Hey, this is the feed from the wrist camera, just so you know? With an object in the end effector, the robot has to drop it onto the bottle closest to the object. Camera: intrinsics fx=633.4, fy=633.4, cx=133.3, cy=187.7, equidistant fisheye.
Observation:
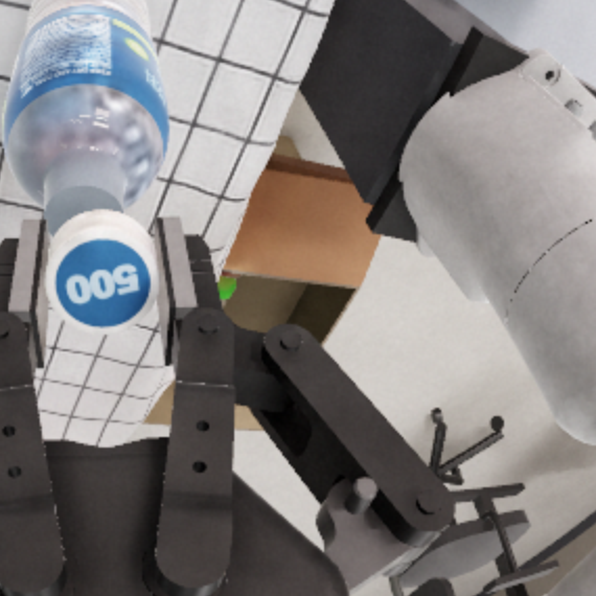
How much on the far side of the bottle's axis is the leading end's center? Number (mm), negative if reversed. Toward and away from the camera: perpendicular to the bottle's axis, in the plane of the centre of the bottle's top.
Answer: -0.2
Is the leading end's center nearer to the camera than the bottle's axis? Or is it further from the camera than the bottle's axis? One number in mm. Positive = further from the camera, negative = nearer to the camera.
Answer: -0.2
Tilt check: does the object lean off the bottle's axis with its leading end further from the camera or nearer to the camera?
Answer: Further
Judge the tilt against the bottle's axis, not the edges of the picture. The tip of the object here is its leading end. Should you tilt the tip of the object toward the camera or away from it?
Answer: toward
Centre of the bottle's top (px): (84, 218)
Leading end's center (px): (102, 262)
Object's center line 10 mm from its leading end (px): (102, 274)
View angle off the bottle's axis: 38 deg
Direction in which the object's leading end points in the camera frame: [-0.06, -0.22, 0.97]
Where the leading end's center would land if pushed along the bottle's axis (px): (101, 217)
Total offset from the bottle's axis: 5.3 mm
